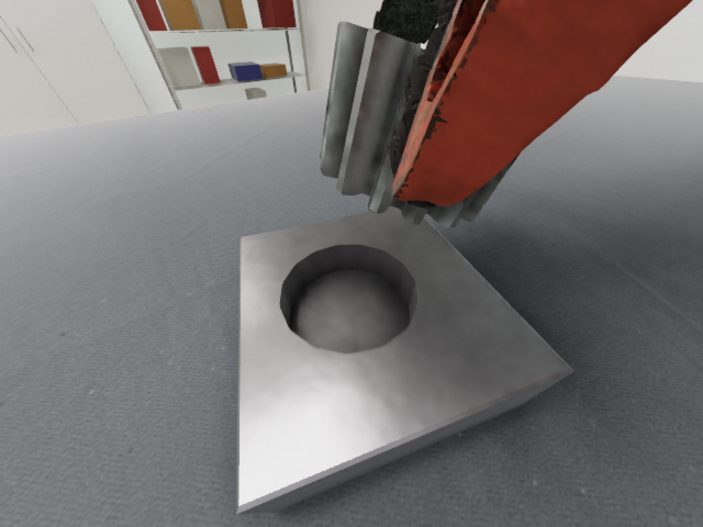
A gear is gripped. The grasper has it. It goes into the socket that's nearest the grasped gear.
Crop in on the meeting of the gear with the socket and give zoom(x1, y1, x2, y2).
zoom(240, 80, 570, 410)
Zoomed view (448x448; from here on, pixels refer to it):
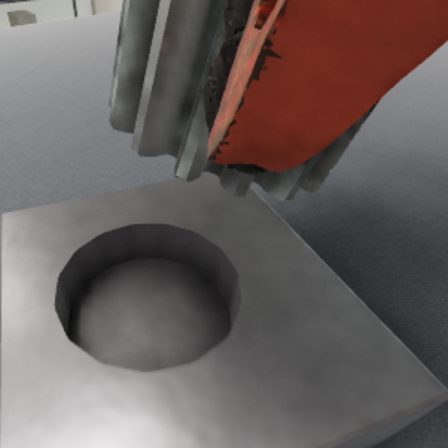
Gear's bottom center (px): x=216, y=135
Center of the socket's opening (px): x=147, y=282
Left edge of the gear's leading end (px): x=108, y=106
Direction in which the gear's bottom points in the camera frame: [-0.23, 0.71, 0.67]
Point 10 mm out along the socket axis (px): x=146, y=254
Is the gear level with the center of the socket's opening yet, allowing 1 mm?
No
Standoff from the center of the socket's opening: 35 mm
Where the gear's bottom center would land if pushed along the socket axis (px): x=201, y=259
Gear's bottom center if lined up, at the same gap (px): x=142, y=156
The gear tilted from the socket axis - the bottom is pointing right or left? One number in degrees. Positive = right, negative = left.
-14
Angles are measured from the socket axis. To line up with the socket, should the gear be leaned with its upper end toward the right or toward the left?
Its upper end should be leaned toward the left.
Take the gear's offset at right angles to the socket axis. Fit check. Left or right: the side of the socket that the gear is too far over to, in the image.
Right
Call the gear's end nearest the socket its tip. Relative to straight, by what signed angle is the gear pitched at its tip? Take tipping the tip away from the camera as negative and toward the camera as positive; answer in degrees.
+2°
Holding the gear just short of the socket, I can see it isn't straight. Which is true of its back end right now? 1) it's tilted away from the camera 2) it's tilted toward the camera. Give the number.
1
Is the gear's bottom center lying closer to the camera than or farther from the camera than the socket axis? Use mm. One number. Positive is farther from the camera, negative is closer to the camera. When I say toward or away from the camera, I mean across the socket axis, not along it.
9
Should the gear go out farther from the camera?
No
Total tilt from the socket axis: 14 degrees
